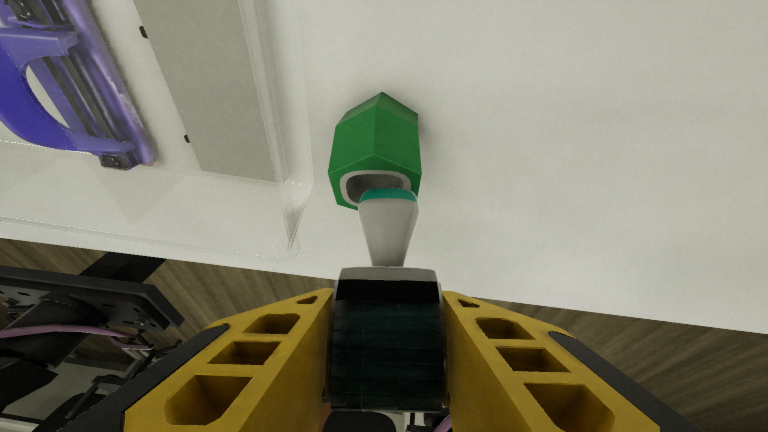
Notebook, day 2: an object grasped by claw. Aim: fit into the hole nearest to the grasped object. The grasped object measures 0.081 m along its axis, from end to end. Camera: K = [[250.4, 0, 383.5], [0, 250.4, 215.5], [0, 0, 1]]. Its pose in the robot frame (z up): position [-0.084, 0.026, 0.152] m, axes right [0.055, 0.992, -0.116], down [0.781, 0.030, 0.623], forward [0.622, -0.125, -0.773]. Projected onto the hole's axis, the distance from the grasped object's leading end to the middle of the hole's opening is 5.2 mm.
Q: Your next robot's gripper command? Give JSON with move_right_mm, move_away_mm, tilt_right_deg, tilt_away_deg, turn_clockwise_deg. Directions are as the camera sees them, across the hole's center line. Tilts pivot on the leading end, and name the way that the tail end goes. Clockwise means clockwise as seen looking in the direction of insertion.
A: {"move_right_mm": -6.4, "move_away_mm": 1.9, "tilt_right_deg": 1, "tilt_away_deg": 1, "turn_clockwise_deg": 0}
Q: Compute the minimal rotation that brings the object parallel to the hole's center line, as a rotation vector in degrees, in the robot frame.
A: [0, 1, 0]
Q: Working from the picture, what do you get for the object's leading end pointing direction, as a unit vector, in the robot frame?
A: [-0.33, -0.07, -0.94]
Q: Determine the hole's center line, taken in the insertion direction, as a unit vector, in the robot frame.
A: [-0.34, -0.08, -0.94]
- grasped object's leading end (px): (388, 197)
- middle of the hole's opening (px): (375, 190)
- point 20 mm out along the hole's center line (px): (374, 226)
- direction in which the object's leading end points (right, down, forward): [0.02, -0.84, 0.53]
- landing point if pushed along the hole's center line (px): (388, 188)
